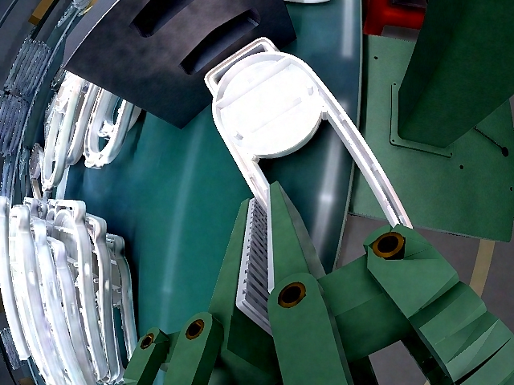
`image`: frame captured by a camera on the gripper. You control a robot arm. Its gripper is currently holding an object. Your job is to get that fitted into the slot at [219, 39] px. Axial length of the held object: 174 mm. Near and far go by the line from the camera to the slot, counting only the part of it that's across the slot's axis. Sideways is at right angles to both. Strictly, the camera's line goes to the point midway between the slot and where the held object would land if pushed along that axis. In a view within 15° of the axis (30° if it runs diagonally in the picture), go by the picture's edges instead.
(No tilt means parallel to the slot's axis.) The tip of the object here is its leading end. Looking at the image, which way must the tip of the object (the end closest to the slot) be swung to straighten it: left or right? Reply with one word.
left
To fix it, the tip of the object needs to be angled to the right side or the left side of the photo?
It needs to be angled to the left side.
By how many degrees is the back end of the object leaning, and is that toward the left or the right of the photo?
6°, toward the left.
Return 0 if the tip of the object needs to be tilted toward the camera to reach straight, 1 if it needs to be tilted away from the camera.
1
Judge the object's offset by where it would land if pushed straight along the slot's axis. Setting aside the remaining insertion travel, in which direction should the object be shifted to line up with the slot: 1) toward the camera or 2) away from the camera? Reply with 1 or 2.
1
